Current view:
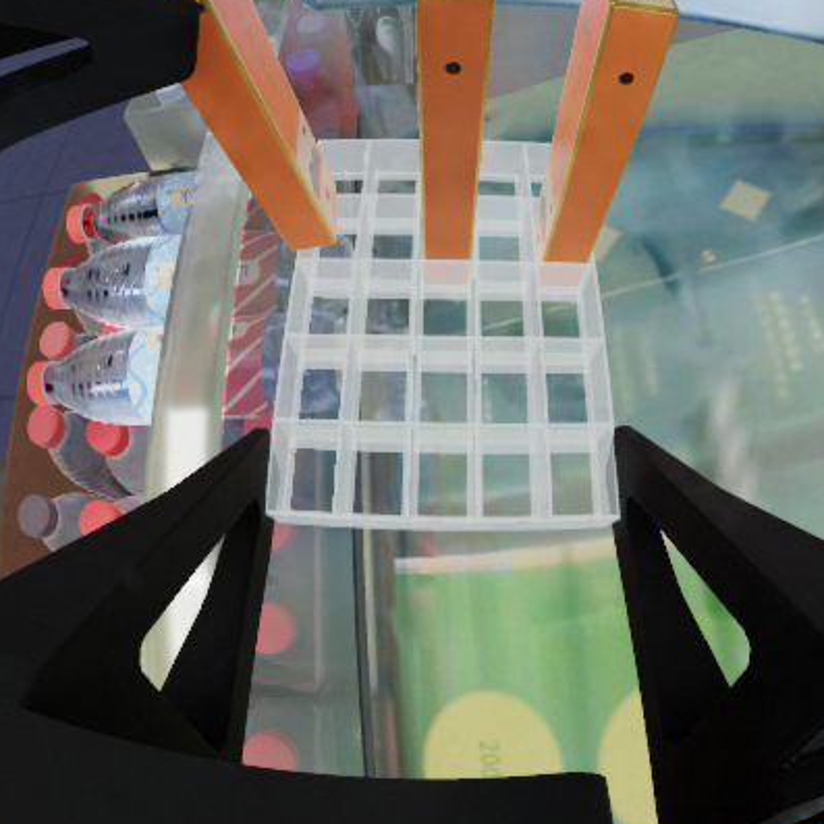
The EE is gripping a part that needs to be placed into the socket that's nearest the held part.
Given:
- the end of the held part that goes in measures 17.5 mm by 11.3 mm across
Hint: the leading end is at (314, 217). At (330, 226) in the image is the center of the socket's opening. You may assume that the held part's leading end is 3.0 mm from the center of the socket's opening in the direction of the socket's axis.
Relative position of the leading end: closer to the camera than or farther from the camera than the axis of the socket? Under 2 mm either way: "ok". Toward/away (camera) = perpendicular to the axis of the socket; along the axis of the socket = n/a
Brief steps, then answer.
Leading end at (314, 217), socket at (330, 226)
Gap along the axis ≈ 3.0 mm
Pushed straight in, it lands at (316, 225)
Its miss has a component of 4.7 px farther from the camera
Scale that way ≈ 3.25 px/mm
Offset = 4.7 / 3.25 = 1.4 mm
Answer: ok
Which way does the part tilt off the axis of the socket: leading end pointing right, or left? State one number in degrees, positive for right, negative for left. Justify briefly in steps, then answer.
Leading end at (314, 217)
50 mm back along its center line: (230, 66)
If it were straight, that would be at (269, 47)
The difference has a component of 41.7 px left
At about 5.76 px/mm, that's 41.7 / 5.76 = 7.2 mm
Its top leans asin(7.2 / 50) = 8° that way, so its leading end points right
Answer: 8
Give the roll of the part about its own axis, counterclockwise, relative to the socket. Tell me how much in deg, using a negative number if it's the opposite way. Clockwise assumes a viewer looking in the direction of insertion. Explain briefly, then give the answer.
Across its leading end, its midline runs from (292, 221) to (337, 213)
Matched to the socket, that would run from (292, 219) to (337, 215)
So it's rolled about 7° counterclockwise
Answer: 7
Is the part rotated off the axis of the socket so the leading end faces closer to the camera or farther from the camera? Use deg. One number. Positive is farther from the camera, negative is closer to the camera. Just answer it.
2
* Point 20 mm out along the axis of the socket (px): (317, 171)
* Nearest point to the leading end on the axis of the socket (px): (329, 218)
